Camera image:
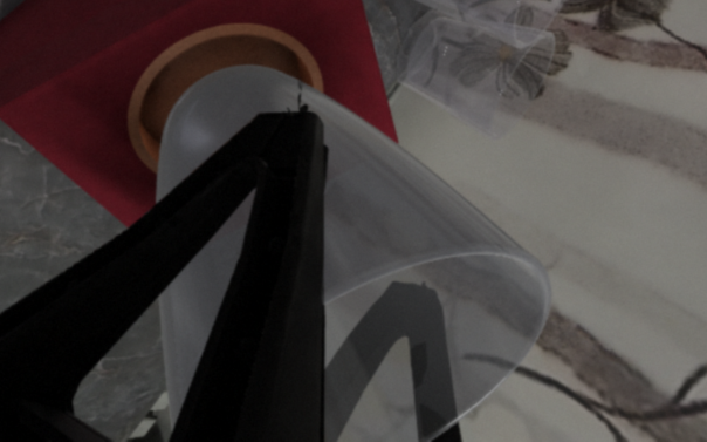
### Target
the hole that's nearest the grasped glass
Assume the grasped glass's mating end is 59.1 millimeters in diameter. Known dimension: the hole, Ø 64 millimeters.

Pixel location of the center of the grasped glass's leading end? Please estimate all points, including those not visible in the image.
(238, 133)
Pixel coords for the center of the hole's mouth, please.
(231, 116)
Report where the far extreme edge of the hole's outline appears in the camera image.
(255, 172)
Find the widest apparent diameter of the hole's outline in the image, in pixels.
180 px
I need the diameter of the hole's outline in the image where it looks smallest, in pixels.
141 px
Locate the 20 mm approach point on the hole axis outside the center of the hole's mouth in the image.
(246, 152)
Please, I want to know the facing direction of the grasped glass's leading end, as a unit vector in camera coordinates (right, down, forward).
[-0.34, -0.56, 0.76]
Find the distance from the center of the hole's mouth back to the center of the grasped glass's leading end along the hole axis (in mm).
8.8 mm
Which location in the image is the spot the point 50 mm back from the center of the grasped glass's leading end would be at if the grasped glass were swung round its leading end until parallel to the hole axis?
(286, 245)
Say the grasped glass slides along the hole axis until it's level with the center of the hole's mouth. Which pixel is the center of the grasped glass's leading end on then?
(231, 118)
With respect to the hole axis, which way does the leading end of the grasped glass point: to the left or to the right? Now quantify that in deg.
Left, 3 deg
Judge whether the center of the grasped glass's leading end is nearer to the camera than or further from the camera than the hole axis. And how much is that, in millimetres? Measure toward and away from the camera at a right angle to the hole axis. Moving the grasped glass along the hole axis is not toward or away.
Further, 0.8 mm
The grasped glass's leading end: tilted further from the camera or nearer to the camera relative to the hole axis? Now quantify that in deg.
Further, 6 deg
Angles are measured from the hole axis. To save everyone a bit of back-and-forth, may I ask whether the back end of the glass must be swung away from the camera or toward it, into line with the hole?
Away
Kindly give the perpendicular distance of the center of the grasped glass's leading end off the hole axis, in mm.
0.8 mm
